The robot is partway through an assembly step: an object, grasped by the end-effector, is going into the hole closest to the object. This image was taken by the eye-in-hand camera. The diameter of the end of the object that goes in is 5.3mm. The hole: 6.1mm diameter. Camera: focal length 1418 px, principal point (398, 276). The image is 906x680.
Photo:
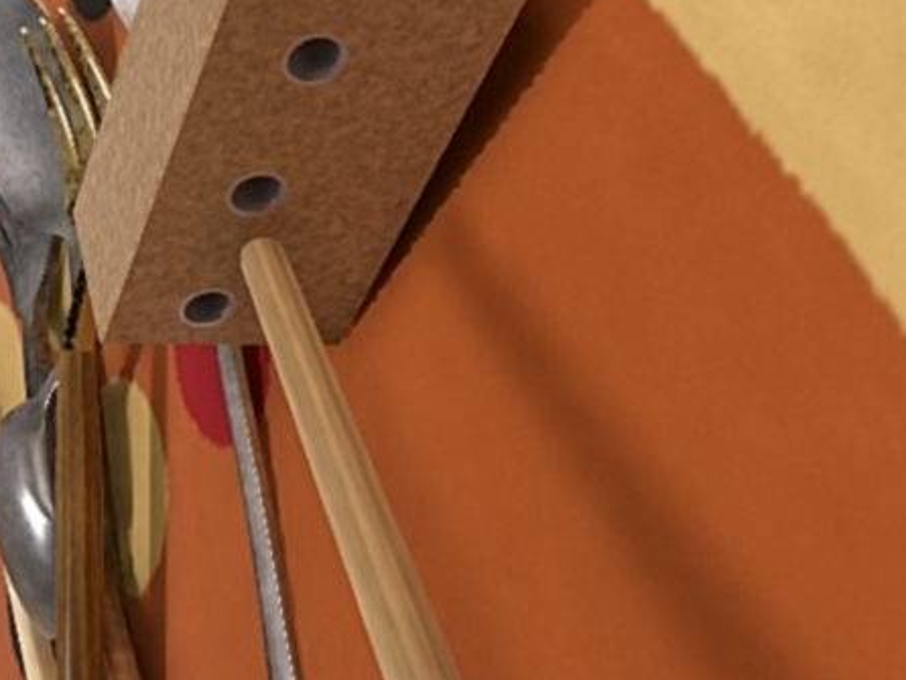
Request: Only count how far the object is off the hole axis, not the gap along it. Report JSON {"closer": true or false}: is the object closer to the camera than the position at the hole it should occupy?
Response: {"closer": false}
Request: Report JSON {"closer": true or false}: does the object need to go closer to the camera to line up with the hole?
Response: {"closer": true}
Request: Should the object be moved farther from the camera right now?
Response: No
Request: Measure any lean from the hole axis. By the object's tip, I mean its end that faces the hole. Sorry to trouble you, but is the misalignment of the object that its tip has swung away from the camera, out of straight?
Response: Yes
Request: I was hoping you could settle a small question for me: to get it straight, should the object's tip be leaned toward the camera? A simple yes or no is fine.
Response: Yes
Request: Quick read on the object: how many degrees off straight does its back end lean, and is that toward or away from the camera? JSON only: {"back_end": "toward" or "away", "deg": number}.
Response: {"back_end": "toward", "deg": 11}
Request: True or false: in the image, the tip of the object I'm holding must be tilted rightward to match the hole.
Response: True
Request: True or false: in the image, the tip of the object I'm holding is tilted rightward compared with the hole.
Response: False
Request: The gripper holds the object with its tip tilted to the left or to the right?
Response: The tip is tilted to the left.
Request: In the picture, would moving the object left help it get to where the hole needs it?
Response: No
